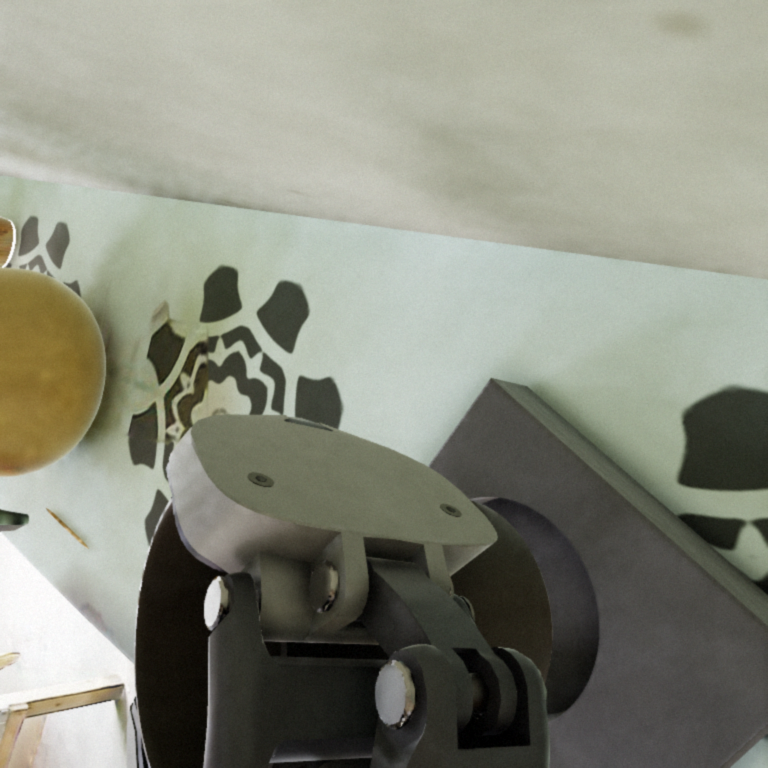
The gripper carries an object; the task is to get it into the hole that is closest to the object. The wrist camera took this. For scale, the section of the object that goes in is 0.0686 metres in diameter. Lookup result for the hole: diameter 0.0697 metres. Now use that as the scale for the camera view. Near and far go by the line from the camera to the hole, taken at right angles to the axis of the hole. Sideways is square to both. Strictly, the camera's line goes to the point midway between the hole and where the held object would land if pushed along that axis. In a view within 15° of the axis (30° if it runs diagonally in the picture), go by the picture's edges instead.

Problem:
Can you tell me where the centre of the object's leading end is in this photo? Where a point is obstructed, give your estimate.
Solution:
[463, 614]
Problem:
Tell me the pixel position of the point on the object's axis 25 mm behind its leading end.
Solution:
[396, 621]
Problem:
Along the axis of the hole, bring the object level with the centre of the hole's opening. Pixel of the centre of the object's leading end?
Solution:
[506, 603]
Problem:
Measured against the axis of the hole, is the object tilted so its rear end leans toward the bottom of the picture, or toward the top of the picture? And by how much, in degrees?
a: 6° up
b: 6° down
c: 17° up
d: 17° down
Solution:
a
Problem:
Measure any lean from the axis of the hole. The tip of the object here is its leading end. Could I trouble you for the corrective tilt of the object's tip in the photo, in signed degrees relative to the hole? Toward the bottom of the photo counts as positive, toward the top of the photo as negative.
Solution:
-6°
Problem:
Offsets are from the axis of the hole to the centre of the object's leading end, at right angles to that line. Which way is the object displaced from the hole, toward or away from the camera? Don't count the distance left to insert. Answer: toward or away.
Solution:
toward
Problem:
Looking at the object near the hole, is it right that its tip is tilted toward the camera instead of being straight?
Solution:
Yes
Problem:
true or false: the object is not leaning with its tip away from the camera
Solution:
true
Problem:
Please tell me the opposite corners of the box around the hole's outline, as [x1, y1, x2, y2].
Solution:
[404, 496, 599, 729]
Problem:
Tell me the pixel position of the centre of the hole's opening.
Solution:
[491, 609]
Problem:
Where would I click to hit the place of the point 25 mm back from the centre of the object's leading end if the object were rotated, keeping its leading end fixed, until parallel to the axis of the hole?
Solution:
[409, 628]
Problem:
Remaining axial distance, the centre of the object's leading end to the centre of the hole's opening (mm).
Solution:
24.4 mm
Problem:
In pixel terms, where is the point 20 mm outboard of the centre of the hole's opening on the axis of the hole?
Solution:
[456, 618]
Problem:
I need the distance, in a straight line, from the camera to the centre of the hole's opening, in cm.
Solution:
22.9 cm
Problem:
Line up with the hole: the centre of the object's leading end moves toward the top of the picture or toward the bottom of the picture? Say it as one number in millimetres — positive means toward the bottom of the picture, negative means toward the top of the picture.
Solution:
0.6
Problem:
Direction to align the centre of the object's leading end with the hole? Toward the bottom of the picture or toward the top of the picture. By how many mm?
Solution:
0.6 mm down
